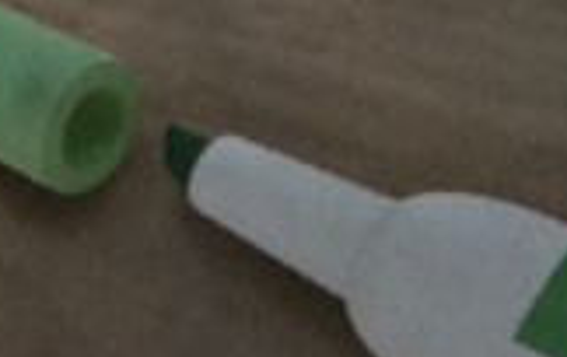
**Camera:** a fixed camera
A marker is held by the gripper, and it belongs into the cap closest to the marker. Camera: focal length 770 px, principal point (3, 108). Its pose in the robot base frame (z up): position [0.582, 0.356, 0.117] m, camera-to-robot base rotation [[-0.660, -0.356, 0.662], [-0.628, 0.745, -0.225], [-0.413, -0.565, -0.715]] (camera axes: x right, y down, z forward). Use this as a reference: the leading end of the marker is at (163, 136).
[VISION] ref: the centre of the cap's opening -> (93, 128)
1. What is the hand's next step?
Move the marker 2 mm toward the bottom of the picture and 2 mm toward the viewer. Then slide it straight in.

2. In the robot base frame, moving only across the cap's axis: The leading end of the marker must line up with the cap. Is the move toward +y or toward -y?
+y

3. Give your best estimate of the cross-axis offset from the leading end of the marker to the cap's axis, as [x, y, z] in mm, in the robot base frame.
[0.0, 3.2, 1.4]

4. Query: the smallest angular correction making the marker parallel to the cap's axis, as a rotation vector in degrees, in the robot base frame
[0, -1, 1]
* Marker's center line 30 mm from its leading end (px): (467, 286)
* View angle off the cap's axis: 55°
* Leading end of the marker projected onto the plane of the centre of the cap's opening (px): (115, 113)
